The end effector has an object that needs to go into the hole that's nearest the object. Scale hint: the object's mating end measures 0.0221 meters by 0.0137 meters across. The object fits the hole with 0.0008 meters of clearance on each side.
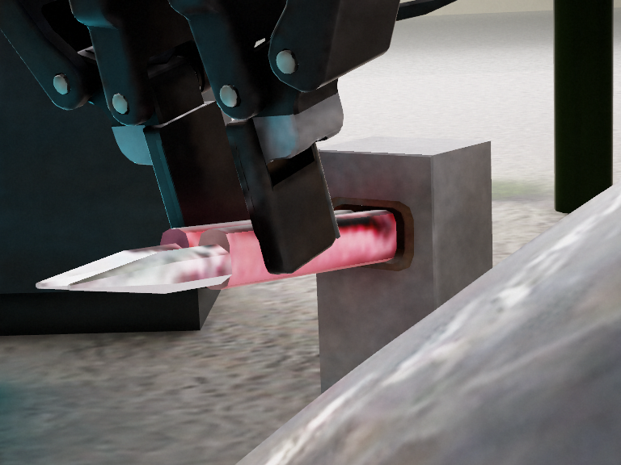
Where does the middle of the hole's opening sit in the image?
[367, 233]

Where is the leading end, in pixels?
[364, 235]

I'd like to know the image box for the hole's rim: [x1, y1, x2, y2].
[331, 204, 404, 263]

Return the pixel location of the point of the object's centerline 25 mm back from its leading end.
[303, 243]

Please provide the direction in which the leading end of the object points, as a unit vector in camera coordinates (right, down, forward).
[0.64, -0.09, 0.76]

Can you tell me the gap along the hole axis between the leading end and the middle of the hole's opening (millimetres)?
1.9

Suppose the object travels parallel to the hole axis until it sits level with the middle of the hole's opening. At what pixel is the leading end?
[368, 233]

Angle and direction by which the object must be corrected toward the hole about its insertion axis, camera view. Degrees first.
4° clockwise

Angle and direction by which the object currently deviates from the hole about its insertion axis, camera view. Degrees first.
4° counterclockwise

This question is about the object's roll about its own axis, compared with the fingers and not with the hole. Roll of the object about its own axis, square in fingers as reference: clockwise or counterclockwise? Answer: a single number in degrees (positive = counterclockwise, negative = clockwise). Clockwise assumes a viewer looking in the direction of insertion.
0

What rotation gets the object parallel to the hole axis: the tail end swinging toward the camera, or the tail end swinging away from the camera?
toward

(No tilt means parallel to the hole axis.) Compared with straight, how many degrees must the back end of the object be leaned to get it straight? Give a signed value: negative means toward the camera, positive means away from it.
-2°

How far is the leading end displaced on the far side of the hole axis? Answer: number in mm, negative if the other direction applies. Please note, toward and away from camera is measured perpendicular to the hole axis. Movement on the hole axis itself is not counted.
-0.2

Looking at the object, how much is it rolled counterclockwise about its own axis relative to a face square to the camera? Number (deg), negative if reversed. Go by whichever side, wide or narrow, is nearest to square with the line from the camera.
-7
